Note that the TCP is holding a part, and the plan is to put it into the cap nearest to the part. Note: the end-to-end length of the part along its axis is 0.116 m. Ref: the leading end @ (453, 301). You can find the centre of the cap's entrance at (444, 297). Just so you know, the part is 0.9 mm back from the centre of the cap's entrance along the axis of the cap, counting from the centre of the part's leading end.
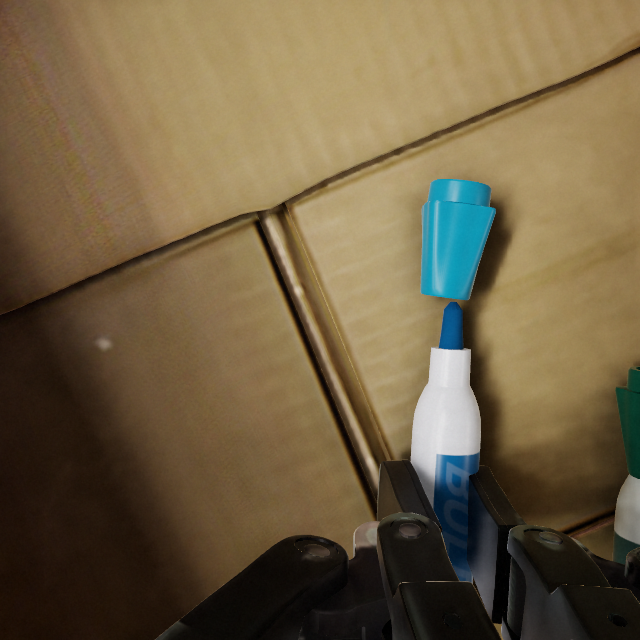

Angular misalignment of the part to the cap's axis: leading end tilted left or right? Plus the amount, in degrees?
Left, 5°

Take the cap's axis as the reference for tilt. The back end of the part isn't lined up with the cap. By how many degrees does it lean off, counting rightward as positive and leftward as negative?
+5°

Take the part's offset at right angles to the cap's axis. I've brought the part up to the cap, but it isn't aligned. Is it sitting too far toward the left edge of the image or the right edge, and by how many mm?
The right edge, 2.4 mm

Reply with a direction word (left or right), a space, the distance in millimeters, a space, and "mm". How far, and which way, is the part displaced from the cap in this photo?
right 2.4 mm

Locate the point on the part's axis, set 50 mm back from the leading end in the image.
(442, 494)

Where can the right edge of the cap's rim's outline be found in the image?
(466, 300)

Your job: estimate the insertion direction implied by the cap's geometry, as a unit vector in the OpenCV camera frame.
[0.13, -0.99, -0.08]

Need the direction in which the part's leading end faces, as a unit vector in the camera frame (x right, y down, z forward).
[0.05, -1.00, -0.05]

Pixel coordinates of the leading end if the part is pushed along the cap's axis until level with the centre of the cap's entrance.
(454, 298)

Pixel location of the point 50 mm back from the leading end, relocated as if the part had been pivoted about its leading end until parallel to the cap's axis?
(425, 490)
